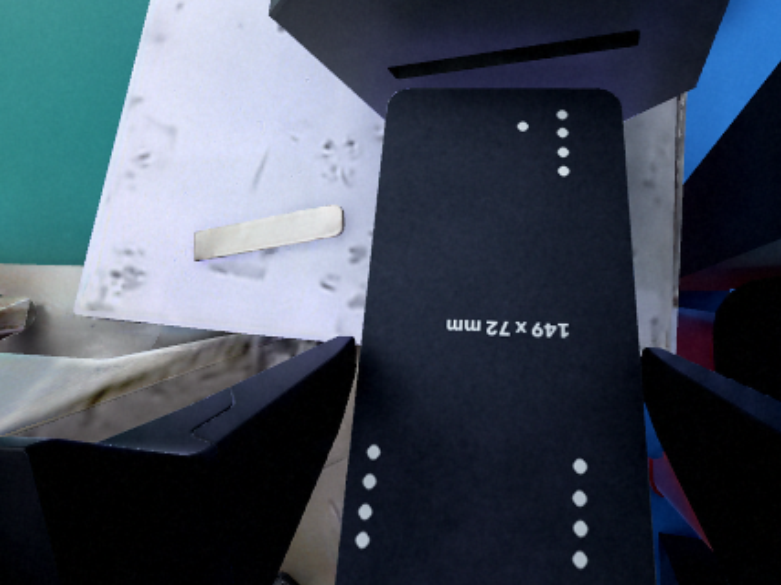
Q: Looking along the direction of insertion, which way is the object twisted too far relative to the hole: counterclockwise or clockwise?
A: clockwise

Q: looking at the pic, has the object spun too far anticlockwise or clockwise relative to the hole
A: clockwise

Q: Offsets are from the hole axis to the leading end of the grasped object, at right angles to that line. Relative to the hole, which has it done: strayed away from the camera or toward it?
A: away

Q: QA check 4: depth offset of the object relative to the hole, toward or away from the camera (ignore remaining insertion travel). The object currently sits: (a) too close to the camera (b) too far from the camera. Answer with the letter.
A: b

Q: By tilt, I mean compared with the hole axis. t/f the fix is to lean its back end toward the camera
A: false
